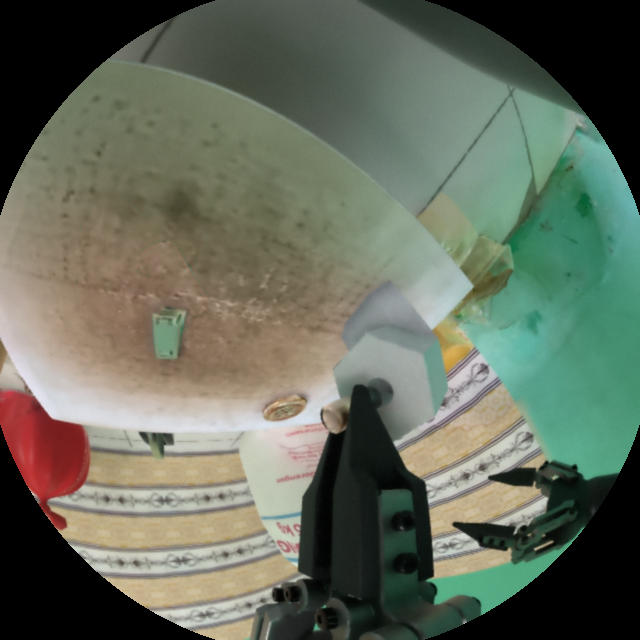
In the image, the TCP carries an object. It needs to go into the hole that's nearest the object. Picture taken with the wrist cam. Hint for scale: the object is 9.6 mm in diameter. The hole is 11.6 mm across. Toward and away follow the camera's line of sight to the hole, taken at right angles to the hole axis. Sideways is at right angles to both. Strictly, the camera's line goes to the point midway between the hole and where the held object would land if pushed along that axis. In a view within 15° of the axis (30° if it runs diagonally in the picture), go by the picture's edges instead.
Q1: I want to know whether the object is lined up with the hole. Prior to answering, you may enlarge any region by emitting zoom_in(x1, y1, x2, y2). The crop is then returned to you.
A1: zoom_in(320, 360, 430, 470)
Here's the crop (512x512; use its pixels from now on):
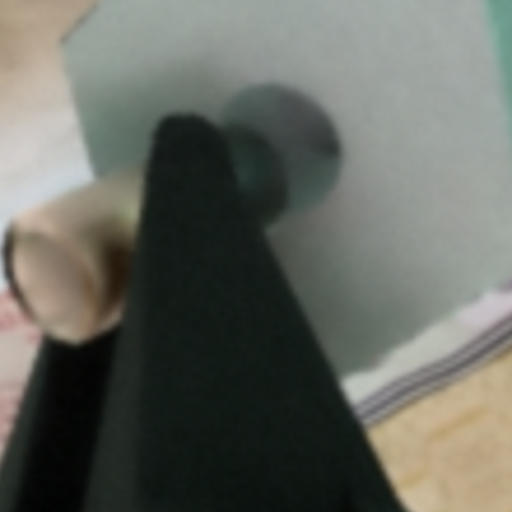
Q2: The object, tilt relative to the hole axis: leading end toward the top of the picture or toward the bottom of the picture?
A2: Down
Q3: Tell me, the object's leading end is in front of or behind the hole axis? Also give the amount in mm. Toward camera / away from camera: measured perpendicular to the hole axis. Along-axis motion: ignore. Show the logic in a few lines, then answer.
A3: Leading end at (241, 177), hole at (277, 149)
Gap along the axis ≈ 5.9 mm
Pushed straight in, it lands at (274, 150)
Its miss has a component of 2.8 px away from the viewer
Scale that way ≈ 10.2 px/mm
Offset = 2.8 / 10.2 = 0.3 mm
Answer: 0.3 mm behind
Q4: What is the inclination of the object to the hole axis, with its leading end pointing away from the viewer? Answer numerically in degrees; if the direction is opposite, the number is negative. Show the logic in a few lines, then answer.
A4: Leading end at (241, 177)
20 mm back along its center line: (52, 276)
If it were straight, that would be at (91, 292)
The difference has a component of 24.1 px away from the viewer
At about 10.65 px/mm, that's 24.1 / 10.65 = 2.3 mm
Its tail end leans asin(2.3 / 20) = 7° that way, so its leading end points toward the viewer
Answer: -7
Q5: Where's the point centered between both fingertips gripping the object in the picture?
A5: (152, 135)
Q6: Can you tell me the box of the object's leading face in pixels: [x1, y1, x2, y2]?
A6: [194, 119, 291, 233]
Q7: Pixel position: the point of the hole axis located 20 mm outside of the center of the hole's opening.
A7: (145, 253)
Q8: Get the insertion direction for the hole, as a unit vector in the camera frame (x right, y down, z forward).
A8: [0.64, -0.11, 0.76]
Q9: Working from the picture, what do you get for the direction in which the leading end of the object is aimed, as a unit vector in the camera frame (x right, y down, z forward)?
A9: [0.76, -0.10, 0.64]
